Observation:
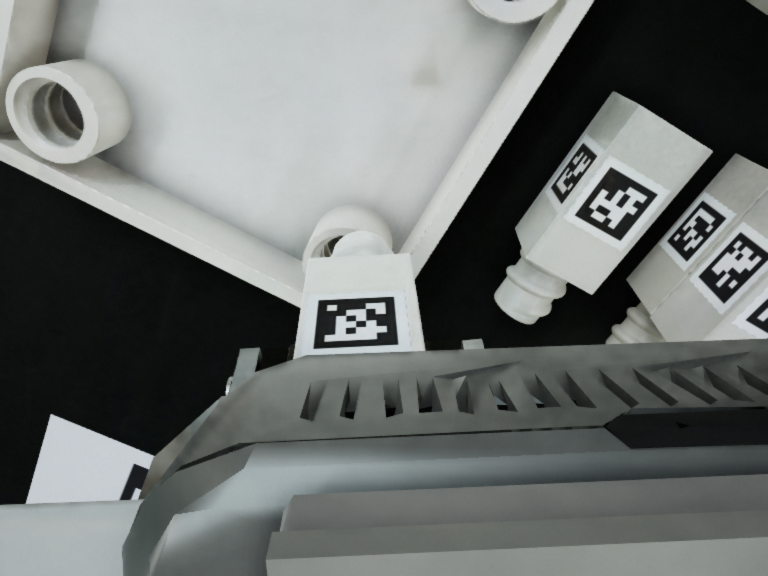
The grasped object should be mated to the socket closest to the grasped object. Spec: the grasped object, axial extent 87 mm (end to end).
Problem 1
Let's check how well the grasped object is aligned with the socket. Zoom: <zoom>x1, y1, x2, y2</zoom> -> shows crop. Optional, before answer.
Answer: <zoom>240, 150, 510, 420</zoom>
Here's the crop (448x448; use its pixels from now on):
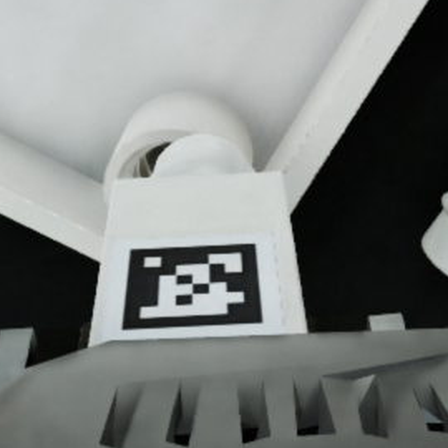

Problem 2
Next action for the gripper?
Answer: Swing the grasped object's tail end 8 degrees to the left and 4 degrees toward the viewer, pivoting on its leading end. Move the grasped object 5.5 mm to the left and 11.7 mm away from the viewer. Then slide it straight in.

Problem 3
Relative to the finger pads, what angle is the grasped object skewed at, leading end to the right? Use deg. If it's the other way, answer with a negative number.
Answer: -1
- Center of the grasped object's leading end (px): (202, 174)
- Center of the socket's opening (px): (170, 190)
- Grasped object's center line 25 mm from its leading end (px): (202, 242)
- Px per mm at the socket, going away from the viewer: 4.0
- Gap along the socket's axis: 12.0 mm
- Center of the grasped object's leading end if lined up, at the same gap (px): (162, 214)
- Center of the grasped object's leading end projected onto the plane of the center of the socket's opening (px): (207, 152)
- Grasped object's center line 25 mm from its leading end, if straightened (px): (187, 230)
